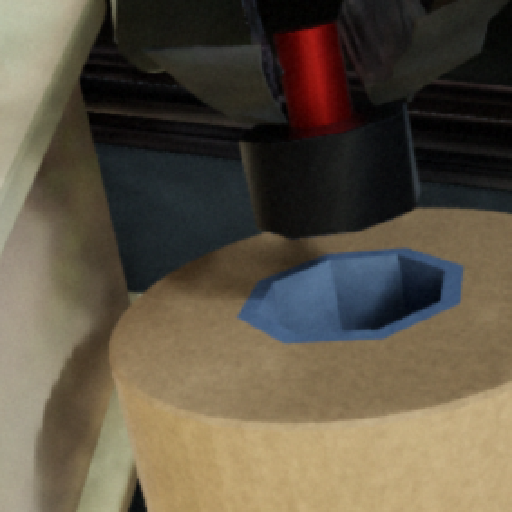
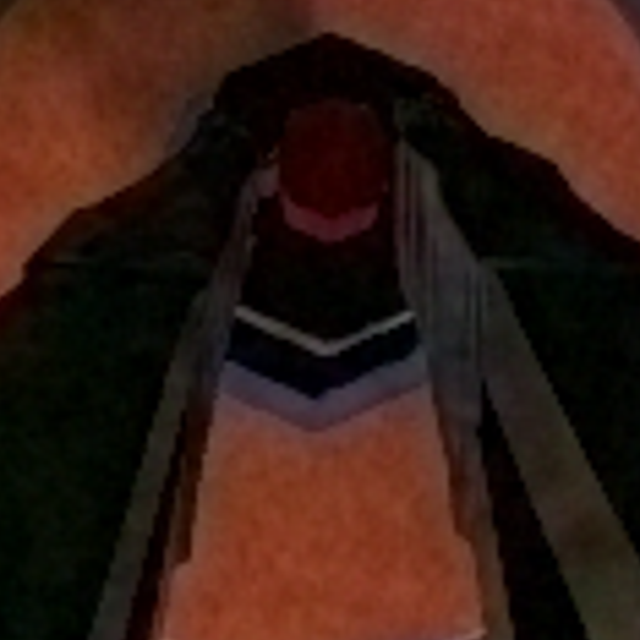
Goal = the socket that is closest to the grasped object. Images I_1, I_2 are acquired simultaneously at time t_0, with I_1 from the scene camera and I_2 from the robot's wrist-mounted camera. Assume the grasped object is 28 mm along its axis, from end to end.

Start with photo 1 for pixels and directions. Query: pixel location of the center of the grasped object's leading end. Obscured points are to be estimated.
(339, 211)
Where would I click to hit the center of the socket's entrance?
(350, 291)
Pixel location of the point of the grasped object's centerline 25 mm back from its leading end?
(309, 49)
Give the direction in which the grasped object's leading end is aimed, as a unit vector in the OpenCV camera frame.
[0.21, 0.95, 0.23]
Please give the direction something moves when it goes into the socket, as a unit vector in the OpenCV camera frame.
[0.19, 0.94, 0.28]
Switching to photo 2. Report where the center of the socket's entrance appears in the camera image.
(315, 233)
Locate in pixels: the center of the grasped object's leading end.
(325, 205)
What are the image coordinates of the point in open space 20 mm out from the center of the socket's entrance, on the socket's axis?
(322, 217)
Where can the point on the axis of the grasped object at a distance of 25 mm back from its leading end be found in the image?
(334, 163)
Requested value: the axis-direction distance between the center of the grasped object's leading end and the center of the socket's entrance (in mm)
12.7 mm
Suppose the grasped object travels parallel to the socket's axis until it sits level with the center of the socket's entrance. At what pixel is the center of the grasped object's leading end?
(321, 216)
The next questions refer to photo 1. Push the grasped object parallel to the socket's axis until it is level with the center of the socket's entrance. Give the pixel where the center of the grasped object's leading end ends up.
(351, 287)
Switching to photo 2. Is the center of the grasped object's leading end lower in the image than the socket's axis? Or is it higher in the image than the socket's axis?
Higher
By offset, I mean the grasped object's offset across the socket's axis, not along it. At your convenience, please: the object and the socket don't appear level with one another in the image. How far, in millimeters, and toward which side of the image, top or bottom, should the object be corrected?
Toward the bottom, 1.6 mm
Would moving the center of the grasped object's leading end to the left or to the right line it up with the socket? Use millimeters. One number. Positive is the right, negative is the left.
-0.5
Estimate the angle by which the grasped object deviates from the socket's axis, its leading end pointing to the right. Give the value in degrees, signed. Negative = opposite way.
1
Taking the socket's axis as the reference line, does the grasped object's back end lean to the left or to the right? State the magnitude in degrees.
Left, 1°
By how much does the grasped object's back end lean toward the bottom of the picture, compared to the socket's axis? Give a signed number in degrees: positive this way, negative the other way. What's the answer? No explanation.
-3
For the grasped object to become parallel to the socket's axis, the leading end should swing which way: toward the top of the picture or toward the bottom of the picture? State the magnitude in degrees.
Up, 3°
